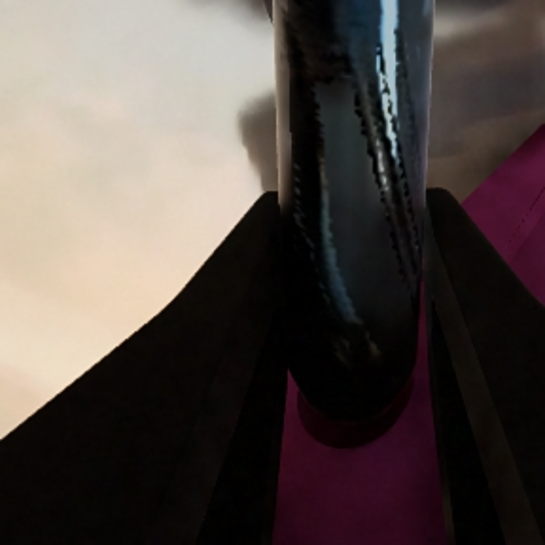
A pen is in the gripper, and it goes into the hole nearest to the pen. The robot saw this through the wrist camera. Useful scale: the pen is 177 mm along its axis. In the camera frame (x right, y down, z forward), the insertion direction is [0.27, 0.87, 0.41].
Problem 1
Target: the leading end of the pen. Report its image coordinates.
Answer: (349, 387)
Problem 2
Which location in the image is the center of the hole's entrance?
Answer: (352, 394)
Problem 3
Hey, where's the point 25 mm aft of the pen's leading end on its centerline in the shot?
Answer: (347, 224)
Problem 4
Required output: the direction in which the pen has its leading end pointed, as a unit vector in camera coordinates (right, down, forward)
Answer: [0.01, 0.95, 0.32]
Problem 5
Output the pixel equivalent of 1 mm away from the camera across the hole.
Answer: 4.8
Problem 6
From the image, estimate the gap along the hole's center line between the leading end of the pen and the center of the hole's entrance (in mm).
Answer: 13
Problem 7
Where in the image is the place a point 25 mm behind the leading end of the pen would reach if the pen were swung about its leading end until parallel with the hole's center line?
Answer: (295, 243)
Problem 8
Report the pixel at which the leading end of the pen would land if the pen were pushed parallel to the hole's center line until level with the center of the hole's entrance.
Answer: (374, 454)
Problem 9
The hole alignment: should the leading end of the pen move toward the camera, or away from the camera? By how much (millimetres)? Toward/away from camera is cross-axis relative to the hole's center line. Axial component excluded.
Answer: 12 mm away
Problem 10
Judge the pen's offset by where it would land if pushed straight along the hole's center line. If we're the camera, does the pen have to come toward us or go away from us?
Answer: away from us
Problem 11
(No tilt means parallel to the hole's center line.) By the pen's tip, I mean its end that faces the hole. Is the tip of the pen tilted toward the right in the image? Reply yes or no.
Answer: no
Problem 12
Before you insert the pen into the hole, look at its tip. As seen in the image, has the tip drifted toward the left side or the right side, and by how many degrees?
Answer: The left side, 16 degrees
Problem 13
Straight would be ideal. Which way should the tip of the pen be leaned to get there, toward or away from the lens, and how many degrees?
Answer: Away from the lens, 3°
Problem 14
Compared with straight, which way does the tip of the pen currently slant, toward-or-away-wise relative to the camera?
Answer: Toward the camera
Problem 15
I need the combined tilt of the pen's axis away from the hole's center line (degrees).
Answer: 16
